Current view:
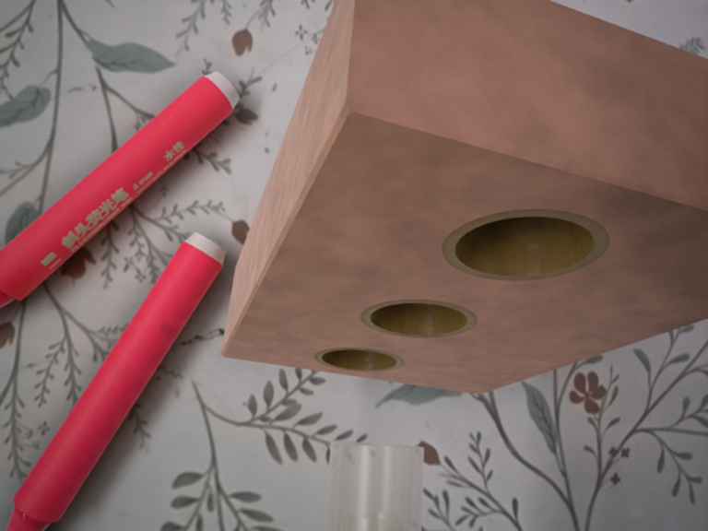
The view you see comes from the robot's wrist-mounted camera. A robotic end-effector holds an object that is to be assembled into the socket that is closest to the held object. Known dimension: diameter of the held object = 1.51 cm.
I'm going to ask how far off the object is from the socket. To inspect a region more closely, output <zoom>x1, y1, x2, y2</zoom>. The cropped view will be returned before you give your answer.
<zoom>150, 91, 590, 531</zoom>
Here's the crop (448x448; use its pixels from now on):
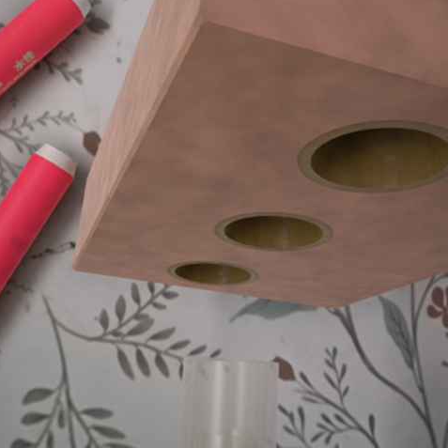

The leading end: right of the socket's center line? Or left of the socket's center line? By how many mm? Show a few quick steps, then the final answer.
Leading end at (231, 359), socket at (273, 233)
Gap along the axis ≈ 23.6 mm
Pushed straight in, it lands at (237, 220)
Its miss has a component of 35.6 px left
Scale that way ≈ 5.54 px/mm
Offset = 35.6 / 5.54 = 6.4 mm
Answer: left, 6.4 mm

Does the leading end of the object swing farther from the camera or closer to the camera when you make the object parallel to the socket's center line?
farther

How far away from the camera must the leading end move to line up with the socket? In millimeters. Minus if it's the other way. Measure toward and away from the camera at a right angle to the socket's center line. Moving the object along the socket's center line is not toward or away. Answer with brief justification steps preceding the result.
Leading end at (231, 359), socket at (273, 233)
Gap along the axis ≈ 23.6 mm
Pushed straight in, it lands at (237, 220)
Its miss has a component of 11.0 px closer to the camera
Scale that way ≈ 1.86 px/mm
Offset = 11.0 / 1.86 = 5.9 mm
Answer: 5.9
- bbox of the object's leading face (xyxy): [184, 356, 278, 362]
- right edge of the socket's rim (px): (323, 235)
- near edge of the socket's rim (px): (275, 215)
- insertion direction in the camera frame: [0.07, -0.91, 0.41]
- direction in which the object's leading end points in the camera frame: [0.06, -0.96, 0.29]
